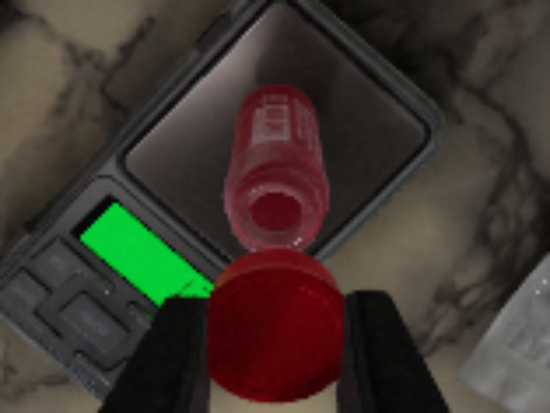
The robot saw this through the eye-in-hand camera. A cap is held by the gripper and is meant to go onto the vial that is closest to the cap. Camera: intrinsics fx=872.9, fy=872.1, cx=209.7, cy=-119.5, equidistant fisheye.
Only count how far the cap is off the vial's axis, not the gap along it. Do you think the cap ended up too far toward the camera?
Yes

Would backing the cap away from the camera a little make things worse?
No
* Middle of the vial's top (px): (276, 218)
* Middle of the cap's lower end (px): (275, 306)
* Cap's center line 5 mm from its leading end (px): (275, 324)
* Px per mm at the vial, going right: 6.0
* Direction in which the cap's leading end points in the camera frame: [0.08, 0.02, 1.00]
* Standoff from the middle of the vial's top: 41 mm
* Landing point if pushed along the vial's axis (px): (276, 191)
